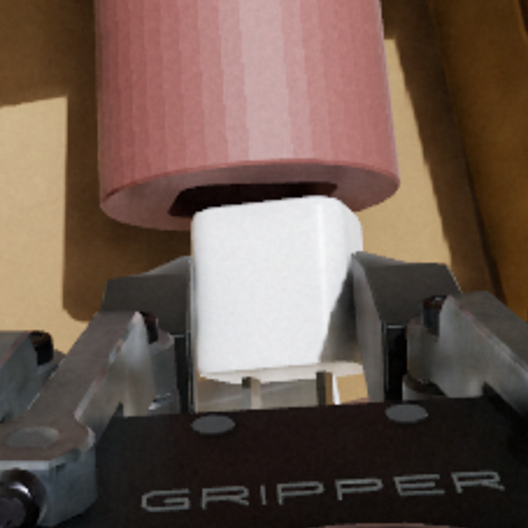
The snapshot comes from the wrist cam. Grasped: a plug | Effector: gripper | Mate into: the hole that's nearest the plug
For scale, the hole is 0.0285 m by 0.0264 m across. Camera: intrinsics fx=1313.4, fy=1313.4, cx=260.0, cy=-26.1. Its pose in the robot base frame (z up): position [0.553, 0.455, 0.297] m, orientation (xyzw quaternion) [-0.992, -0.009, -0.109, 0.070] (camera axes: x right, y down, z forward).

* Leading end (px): (276, 212)
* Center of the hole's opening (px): (251, 200)
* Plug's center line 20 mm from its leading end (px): (284, 328)
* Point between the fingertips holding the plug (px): (268, 266)
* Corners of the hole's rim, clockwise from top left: (183, 185), (345, 181), (310, 214), (163, 218)
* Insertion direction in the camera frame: [-0.07, -0.92, 0.38]
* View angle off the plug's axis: 79 degrees
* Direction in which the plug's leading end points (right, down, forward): [-0.06, -0.93, 0.37]
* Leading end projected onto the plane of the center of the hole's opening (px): (275, 190)
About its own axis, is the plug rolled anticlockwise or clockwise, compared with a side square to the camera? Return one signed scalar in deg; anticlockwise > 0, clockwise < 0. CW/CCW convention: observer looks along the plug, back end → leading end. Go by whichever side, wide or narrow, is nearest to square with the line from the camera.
14
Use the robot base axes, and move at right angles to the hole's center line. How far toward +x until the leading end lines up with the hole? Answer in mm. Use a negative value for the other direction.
-3
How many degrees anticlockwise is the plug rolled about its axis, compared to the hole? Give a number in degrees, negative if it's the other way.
27
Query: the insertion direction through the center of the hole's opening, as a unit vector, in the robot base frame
[-0.02, 0.97, -0.25]
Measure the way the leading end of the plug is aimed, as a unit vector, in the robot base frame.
[-0.01, 0.97, -0.24]
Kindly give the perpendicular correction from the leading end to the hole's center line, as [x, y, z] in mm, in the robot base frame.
[-2.9, -1.9, -6.9]
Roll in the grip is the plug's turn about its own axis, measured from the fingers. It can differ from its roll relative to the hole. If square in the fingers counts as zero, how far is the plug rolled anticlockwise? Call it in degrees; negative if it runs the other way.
17
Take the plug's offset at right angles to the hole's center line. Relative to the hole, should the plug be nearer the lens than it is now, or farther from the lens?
Farther
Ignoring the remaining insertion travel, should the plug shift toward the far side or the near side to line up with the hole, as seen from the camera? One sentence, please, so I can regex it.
It should shift toward the far side.
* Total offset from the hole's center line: 8 mm
